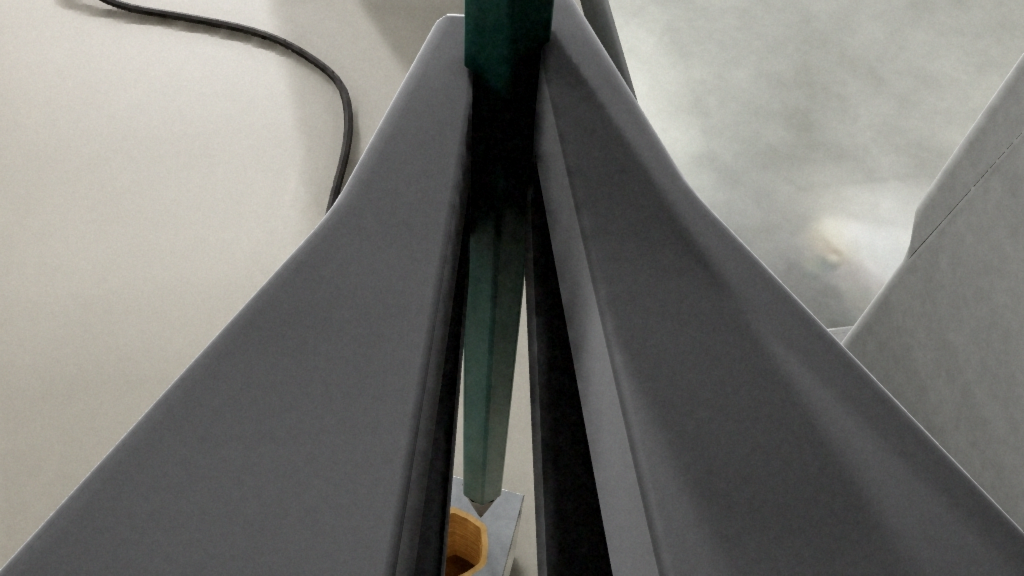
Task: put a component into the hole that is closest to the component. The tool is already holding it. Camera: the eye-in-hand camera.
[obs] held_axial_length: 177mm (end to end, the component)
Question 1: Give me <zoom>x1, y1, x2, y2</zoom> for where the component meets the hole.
<zoom>390, 390, 570, 570</zoom>
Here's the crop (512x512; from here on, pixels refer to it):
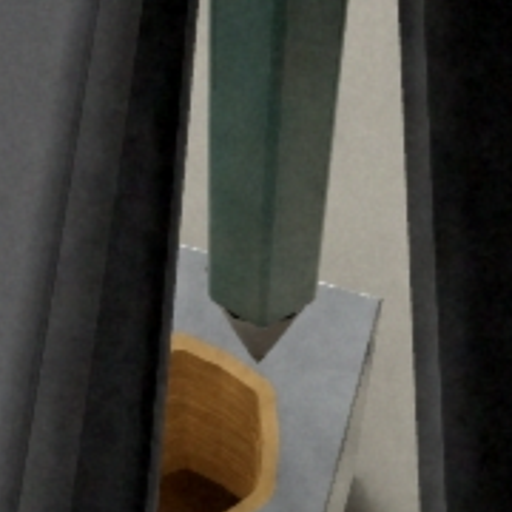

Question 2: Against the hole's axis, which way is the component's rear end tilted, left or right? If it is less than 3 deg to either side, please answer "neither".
neither

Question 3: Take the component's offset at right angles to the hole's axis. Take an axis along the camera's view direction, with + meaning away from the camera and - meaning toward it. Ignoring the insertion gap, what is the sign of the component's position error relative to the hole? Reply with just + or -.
+

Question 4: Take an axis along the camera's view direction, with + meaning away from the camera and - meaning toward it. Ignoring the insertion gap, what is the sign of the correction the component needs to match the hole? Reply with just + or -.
-

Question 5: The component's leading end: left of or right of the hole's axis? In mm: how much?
5 mm right

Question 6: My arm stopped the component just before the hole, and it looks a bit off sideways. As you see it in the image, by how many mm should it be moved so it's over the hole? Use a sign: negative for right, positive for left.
+5 mm

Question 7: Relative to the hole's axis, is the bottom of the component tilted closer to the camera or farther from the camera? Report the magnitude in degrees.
1 deg closer
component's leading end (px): [257, 360]
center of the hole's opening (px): [176, 440]
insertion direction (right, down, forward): [-0.04, 0.50, 0.86]
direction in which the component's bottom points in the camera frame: [-0.04, 0.51, 0.86]
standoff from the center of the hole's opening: 4 mm
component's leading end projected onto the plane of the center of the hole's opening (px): [256, 379]
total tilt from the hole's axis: 1 deg
